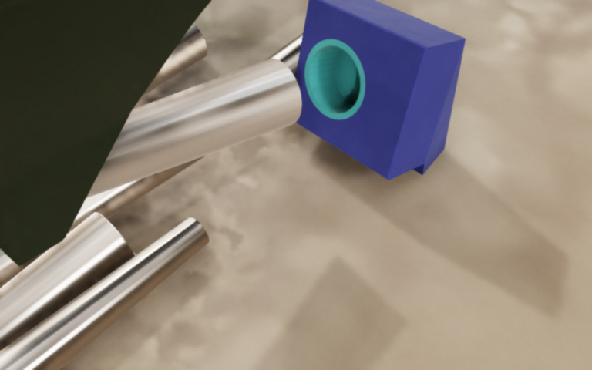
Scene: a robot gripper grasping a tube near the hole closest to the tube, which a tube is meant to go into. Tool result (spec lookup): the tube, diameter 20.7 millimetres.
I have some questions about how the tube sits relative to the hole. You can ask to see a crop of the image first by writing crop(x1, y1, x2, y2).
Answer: crop(90, 0, 440, 350)
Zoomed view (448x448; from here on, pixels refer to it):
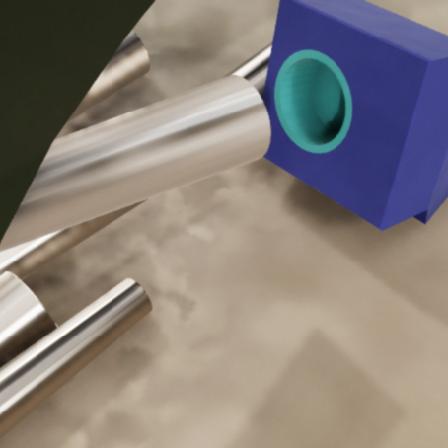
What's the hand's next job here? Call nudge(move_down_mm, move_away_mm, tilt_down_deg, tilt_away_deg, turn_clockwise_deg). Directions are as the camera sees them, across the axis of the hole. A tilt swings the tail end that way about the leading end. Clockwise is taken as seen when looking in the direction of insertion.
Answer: nudge(0.6, -0.5, -5, -8, 0)
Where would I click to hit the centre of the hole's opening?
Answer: (311, 102)
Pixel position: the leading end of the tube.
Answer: (244, 117)
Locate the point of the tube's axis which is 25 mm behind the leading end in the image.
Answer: (155, 149)
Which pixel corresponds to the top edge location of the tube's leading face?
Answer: (230, 75)
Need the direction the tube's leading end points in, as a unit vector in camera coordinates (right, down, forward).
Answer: [0.77, -0.37, 0.52]
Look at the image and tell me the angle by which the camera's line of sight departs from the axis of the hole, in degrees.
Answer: 42.9°
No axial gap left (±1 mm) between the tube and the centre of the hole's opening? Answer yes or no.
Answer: no
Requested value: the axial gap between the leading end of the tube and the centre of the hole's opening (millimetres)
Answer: 23.5 mm
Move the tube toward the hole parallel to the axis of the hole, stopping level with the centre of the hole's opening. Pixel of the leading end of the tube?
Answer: (309, 100)
